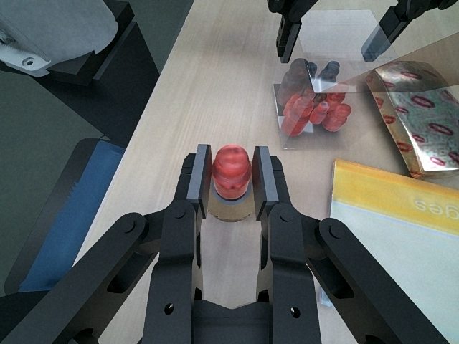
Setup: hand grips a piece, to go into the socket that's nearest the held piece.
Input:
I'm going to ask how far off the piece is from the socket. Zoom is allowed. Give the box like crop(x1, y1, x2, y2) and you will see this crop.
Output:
crop(180, 120, 280, 220)
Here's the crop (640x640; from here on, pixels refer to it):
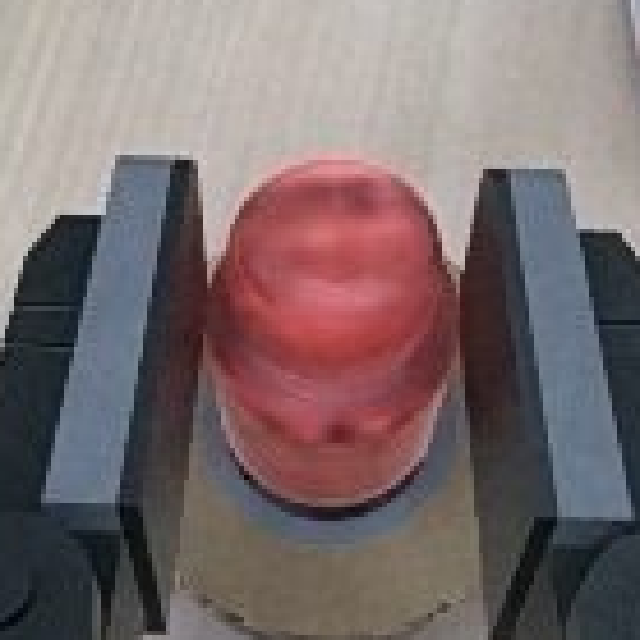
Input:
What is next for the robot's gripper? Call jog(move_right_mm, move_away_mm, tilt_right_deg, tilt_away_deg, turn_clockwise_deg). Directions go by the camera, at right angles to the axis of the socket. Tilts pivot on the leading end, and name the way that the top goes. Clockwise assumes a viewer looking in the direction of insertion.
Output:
jog(0.1, 1.7, 0, 0, 0)
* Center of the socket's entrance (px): (328, 418)
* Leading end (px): (328, 404)
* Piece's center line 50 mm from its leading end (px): (335, 249)
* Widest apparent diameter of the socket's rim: 208 px
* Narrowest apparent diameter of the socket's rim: 198 px
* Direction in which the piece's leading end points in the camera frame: [0.00, 0.35, 0.94]
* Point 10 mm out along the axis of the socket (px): (329, 398)
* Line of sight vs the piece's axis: 17°
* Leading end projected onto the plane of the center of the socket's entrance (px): (327, 428)
